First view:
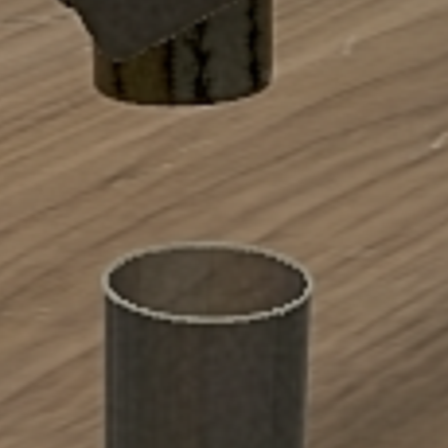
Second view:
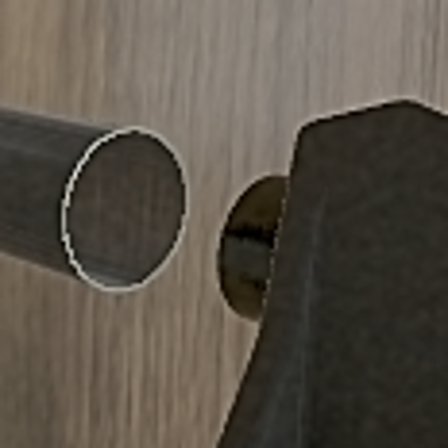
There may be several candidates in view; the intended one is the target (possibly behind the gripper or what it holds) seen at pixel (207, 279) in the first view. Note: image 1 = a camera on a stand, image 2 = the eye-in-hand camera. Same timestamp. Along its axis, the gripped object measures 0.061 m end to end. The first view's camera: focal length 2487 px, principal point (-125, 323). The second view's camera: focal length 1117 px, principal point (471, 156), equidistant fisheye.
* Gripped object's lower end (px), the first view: (182, 85)
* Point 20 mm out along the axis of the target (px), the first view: (211, 65)
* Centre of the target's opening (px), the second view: (129, 210)
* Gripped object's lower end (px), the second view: (264, 247)
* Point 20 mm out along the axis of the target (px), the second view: (260, 243)
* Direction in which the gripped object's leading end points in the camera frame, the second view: [-0.87, -0.15, 0.46]
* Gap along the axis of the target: 17.1 mm
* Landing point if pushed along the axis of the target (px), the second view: (154, 219)
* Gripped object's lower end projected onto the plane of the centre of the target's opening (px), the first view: (179, 265)

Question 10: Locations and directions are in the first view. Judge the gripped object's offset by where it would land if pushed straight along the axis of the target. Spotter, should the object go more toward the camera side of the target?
Yes

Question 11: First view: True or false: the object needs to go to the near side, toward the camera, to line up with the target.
True

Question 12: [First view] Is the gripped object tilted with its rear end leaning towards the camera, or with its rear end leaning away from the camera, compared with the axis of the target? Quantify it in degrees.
3° away

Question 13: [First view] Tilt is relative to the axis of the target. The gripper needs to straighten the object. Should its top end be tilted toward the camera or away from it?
toward

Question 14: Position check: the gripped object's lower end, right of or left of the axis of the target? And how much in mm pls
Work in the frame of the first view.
2.5 mm left

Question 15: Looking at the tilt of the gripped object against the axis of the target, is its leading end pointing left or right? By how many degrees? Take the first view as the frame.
2° right
